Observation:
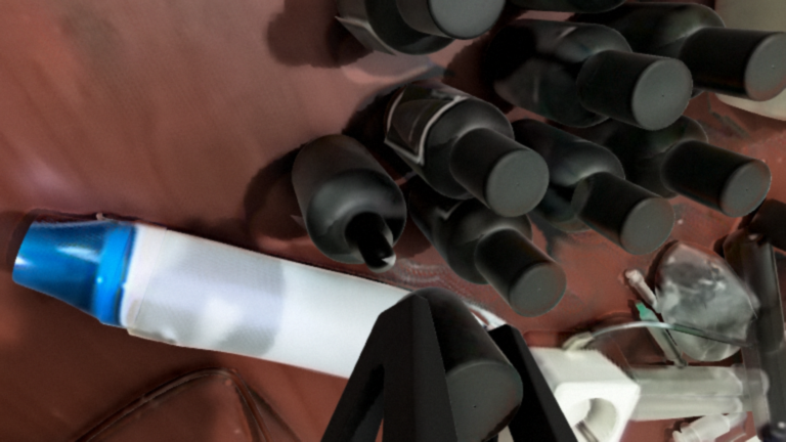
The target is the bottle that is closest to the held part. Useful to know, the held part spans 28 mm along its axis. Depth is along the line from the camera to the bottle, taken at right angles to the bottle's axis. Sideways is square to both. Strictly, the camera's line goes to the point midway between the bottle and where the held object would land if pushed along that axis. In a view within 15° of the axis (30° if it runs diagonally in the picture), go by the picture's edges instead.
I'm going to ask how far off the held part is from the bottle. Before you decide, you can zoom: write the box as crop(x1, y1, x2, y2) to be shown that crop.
crop(250, 200, 480, 430)
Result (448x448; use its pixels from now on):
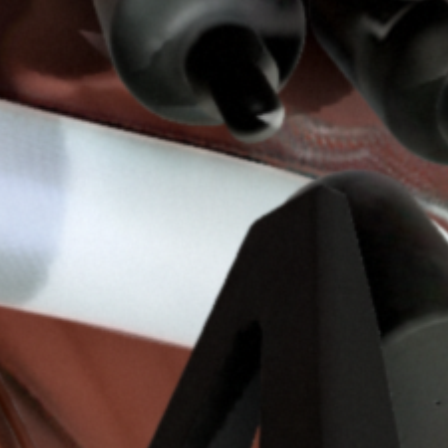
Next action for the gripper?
It's lined up and straight, so guide it straight on.
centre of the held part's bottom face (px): [341, 242]
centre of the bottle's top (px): [255, 116]
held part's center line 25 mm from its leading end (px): [424, 381]
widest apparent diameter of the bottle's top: 61 px
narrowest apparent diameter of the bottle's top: 52 px
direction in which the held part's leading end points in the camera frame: [-0.28, -0.37, 0.88]
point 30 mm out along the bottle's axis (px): [315, 224]
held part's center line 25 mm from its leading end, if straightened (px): [422, 382]
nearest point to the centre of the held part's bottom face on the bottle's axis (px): [323, 239]
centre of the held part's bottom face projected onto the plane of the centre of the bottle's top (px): [269, 119]
